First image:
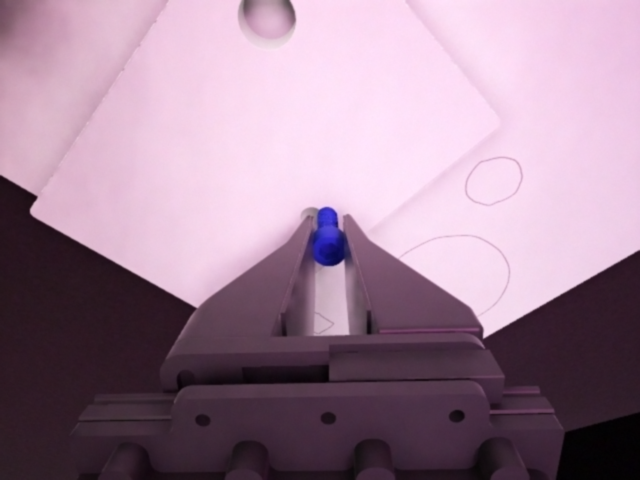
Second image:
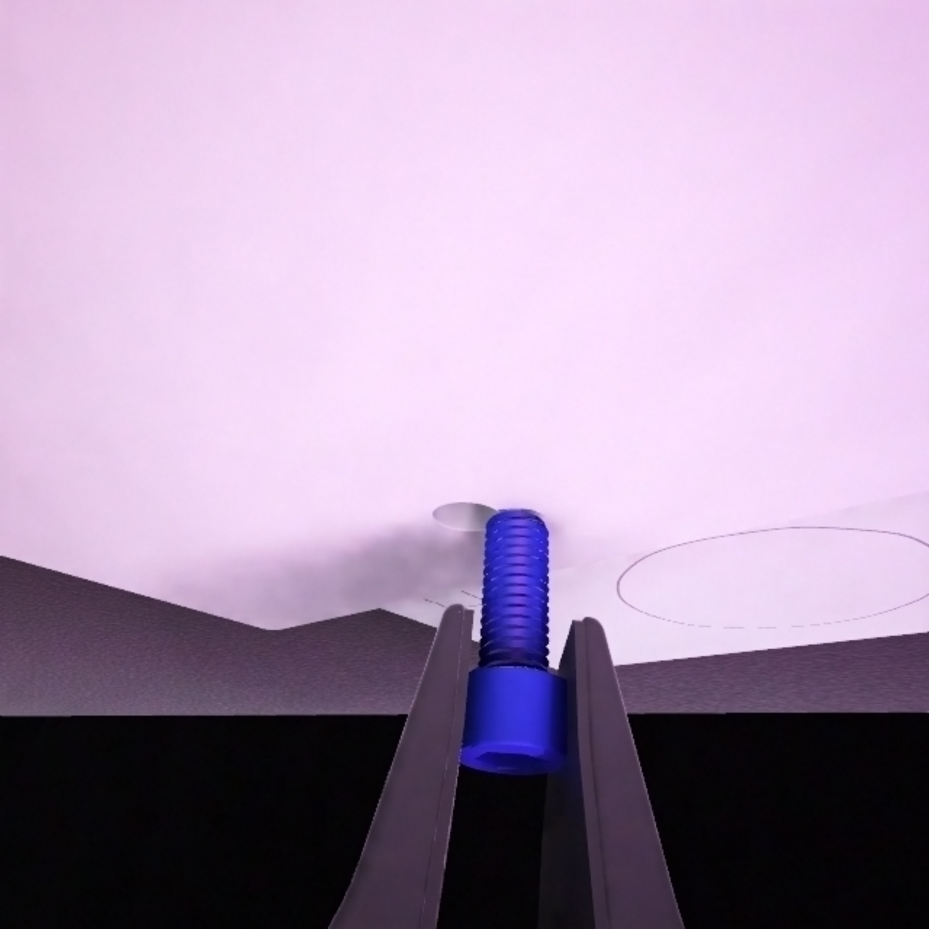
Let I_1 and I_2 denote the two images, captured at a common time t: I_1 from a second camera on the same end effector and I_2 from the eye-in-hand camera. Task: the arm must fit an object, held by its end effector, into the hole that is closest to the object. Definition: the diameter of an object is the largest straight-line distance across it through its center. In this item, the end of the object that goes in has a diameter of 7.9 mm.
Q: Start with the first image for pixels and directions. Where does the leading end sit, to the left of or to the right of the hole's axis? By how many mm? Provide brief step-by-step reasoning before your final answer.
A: Leading end at (327, 215), hole at (311, 216)
Gap along the axis ≈ 1.3 mm
Pushed straight in, it lands at (327, 213)
Its miss has a component of 15.7 px right
Scale that way ≈ 2.49 px/mm
Offset = 15.7 / 2.49 = 6.3 mm
Answer: 6.3 mm right
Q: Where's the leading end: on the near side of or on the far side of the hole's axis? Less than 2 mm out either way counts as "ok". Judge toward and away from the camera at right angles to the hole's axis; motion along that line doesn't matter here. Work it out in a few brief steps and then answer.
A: The first image: leading end at (327, 215), hole at (311, 216)
The second image: leading end at (517, 527), hole at (467, 518)
Let g be the gap along the axis, d the offset away from the first image's camera, and s the offset to the right in the first image
s ≈ 6.3 mm
In the first image it looks -0.3 mm out along the axis: 0.57 g + 0.82 d - 0.03 s = -0.3
In the second image it looks 0.8 mm out along the axis: 0.92 g + 0.4 d + 0.01 s = 0.8
Solving: g = 1.2 mm, d = -1.0 mm
Answer: ok
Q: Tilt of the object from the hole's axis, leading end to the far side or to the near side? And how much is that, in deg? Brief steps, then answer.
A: If it were straight, the object would be seen about 34° from end-on
It's seen about 27° from end-on
Its back end leans 34 - 27 = 7° to the near side, so its leading end points to the far side
Answer: 7 degrees to the far side
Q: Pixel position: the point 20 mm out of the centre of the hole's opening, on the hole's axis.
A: (312, 247)
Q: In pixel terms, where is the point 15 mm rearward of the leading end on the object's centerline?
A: (328, 233)
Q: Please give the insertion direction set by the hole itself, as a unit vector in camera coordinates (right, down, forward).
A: [-0.02, -0.61, 0.79]
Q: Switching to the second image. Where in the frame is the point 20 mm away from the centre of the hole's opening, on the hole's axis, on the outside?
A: (456, 678)
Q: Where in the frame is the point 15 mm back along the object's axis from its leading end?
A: (514, 641)
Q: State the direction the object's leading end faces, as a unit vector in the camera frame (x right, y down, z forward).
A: [0.07, -0.81, 0.59]
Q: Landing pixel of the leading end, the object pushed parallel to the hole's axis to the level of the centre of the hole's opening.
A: (517, 518)
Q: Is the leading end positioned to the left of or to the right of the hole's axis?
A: right
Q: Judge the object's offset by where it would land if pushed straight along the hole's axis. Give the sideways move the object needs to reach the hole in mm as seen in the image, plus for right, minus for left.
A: -6.4 mm
